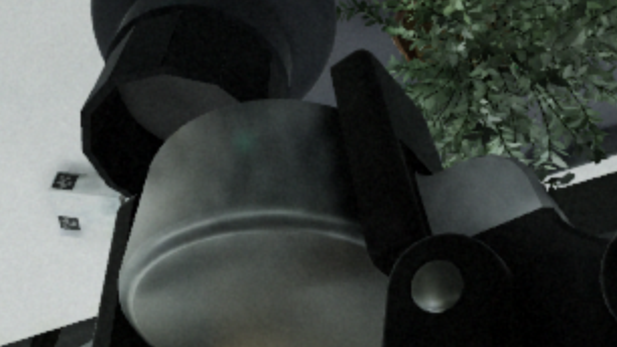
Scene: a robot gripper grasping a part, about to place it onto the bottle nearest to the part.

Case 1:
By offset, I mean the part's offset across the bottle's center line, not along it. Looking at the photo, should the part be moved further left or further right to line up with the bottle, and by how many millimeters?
Further left, 22 mm
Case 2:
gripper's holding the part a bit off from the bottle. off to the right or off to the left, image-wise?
to the right
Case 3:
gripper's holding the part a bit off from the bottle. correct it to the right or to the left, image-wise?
to the left
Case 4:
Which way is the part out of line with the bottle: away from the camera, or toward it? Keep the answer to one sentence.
It is out of line toward the camera.
